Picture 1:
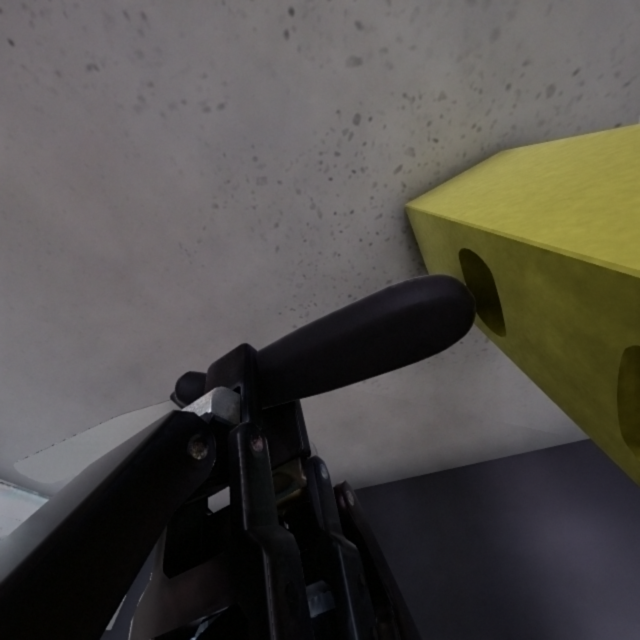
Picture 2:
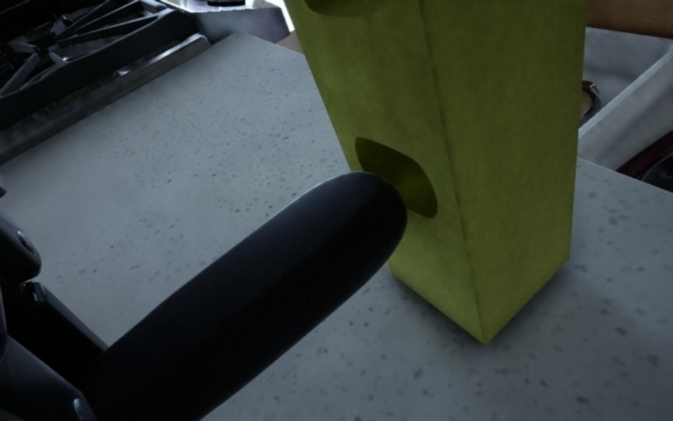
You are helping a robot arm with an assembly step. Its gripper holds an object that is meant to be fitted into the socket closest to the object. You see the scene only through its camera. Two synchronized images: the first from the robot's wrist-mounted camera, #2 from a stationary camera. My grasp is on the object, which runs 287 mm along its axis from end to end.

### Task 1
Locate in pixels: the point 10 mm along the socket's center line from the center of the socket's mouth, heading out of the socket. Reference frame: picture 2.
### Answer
[366, 198]
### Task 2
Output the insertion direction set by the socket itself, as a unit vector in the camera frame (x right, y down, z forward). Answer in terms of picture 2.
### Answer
[0.76, -0.59, 0.26]
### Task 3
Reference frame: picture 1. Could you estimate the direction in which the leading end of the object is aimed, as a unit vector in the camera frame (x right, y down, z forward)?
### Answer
[0.88, -0.39, -0.29]
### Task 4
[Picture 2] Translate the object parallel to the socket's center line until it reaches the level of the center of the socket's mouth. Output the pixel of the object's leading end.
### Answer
[398, 184]
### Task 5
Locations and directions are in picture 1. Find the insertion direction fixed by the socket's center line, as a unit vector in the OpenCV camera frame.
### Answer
[0.87, -0.41, -0.27]
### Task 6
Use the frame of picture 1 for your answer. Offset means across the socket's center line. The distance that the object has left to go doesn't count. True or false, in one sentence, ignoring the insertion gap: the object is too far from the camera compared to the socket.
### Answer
True, it is too far from the camera.
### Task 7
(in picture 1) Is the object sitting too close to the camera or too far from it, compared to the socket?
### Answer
Too far
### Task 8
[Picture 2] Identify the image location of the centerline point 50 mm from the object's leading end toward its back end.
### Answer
[243, 309]
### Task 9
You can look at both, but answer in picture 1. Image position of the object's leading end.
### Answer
[472, 296]
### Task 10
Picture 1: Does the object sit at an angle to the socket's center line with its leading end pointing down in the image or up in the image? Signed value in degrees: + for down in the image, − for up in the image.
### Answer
1
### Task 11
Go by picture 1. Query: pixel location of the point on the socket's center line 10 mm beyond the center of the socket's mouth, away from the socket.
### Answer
[449, 306]
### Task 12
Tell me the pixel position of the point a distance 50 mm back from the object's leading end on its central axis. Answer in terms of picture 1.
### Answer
[339, 348]
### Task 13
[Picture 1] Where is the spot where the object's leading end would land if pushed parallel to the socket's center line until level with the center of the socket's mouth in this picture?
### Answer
[478, 293]
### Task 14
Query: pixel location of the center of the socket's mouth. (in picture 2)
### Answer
[393, 176]
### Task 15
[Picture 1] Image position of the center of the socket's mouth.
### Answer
[481, 293]
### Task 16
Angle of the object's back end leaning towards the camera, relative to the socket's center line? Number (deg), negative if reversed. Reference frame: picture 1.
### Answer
-1
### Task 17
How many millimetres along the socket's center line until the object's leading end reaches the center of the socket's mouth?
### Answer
1.9 mm
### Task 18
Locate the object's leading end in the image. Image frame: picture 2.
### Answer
[393, 188]
